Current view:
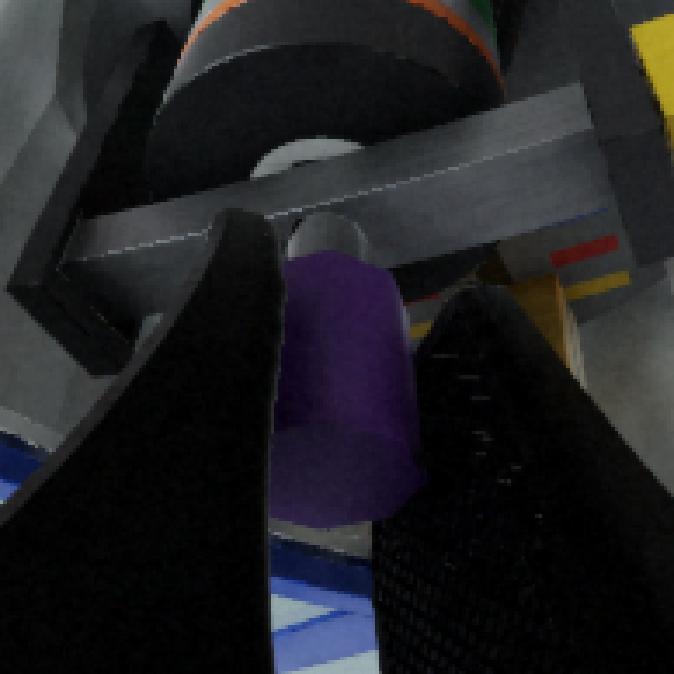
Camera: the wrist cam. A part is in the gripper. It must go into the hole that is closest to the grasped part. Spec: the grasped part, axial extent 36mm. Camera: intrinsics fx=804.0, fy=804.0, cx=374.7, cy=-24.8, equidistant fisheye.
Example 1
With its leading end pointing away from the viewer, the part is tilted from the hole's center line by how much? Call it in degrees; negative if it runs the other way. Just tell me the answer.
9.7
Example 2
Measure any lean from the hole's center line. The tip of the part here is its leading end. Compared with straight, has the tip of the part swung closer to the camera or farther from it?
farther
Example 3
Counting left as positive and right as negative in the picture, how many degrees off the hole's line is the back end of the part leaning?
-3.9°
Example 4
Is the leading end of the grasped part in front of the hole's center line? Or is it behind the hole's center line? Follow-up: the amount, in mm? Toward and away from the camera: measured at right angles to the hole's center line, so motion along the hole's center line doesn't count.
in front, 7.2 mm
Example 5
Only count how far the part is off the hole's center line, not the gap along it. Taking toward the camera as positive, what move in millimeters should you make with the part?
-7.2 mm
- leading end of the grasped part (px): [326, 229]
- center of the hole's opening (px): [324, 246]
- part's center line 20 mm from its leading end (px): [325, 350]
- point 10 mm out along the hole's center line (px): [316, 307]
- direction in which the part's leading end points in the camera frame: [-0.04, -0.33, 0.94]
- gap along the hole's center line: 3.8 mm
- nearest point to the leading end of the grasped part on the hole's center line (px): [321, 268]
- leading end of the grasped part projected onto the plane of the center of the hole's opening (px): [329, 207]
